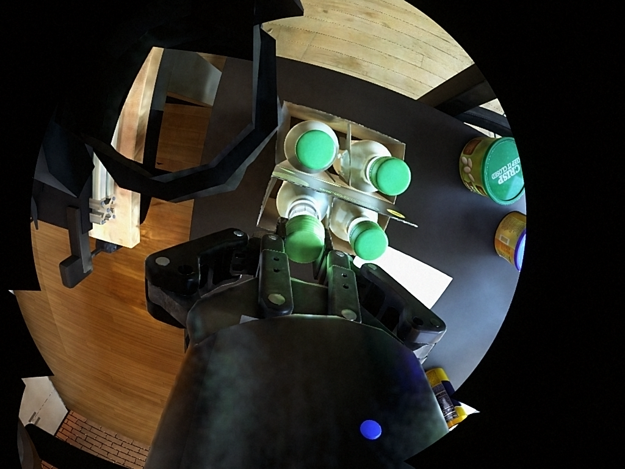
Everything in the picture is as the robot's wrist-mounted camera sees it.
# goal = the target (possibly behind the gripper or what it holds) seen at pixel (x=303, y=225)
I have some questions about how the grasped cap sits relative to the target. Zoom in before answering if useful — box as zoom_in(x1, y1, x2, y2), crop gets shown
zoom_in(250, 190, 350, 290)
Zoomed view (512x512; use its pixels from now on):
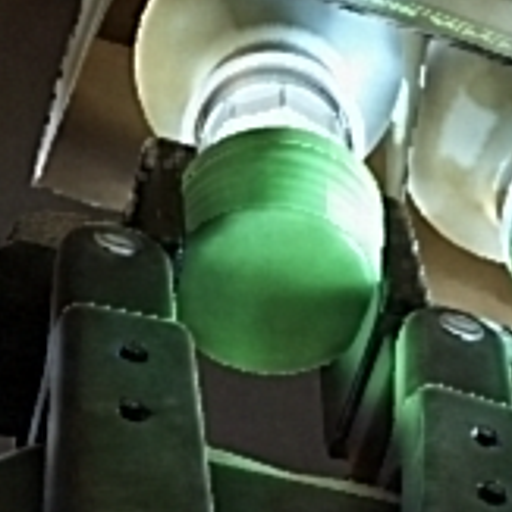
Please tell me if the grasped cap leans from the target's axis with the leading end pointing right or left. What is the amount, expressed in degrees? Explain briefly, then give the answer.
Leading end at (277, 212)
10 mm back along its center line: (273, 259)
If it were straight, that would be at (278, 240)
The difference has a component of 5.9 px left
At about 8.42 px/mm, that's 5.9 / 8.42 = 0.7 mm
Its rear end leans asin(0.7 / 10) = 4° that way, so its leading end points right
=> right, 4°
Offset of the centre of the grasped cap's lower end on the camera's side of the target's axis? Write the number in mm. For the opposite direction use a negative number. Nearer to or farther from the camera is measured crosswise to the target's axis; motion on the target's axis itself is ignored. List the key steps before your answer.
Leading end at (277, 212), target at (273, 182)
Gap along the axis ≈ 7.8 mm
Pushed straight on, it lands at (277, 193)
Its miss has a component of 10.7 px away from the camera
Scale that way ≈ 7.25 px/mm
Offset = 10.7 / 7.25 = 1.5 mm
=> -1.5
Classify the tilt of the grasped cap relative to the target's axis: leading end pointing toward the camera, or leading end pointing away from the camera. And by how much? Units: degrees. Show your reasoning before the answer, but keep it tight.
Leading end at (277, 212)
10 mm back along its center line: (273, 259)
If it were straight, that would be at (278, 240)
The difference has a component of 20.2 px away from the camera
At about 7.83 px/mm, that's 20.2 / 7.83 = 2.6 mm
Its rear end leans asin(2.6 / 10) = 15° that way, so its leading end points toward the camera
=> toward, 15°
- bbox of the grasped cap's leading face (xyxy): [174, 124, 380, 293]
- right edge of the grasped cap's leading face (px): (381, 213)
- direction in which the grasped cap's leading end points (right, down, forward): [0.02, -0.57, 0.82]
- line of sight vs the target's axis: 18°
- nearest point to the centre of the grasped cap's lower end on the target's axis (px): (274, 201)
